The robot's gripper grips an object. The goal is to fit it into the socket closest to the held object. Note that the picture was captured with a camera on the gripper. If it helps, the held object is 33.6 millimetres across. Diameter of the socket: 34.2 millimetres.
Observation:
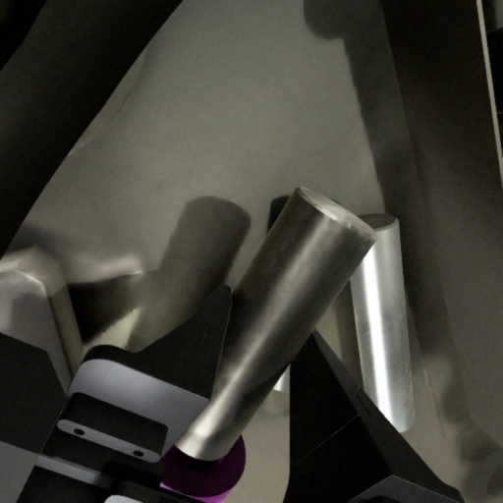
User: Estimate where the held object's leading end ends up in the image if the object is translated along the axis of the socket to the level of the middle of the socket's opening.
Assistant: (188, 439)
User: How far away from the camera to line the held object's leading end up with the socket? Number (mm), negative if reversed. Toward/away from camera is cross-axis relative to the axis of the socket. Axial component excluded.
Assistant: 2.8
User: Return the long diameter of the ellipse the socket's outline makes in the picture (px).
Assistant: 78 px
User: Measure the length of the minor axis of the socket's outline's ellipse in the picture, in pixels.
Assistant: 59 px
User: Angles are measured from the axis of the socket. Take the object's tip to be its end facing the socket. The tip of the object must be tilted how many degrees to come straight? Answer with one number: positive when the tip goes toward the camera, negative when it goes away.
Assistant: -3°
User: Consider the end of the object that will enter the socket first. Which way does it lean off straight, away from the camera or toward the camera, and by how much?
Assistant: Toward the camera, 3°
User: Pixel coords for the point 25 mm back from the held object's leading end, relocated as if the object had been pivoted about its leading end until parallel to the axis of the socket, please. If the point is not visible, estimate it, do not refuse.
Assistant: (222, 386)
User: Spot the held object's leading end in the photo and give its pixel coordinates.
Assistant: (196, 427)
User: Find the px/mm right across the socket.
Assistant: 2.3
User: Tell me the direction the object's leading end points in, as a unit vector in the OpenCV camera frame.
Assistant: [-0.49, 0.82, 0.30]
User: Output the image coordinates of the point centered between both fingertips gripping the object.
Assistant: (269, 313)
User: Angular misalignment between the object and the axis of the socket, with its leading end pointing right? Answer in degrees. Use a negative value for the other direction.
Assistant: 0
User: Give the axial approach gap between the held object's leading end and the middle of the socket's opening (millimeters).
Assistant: 7.8 mm
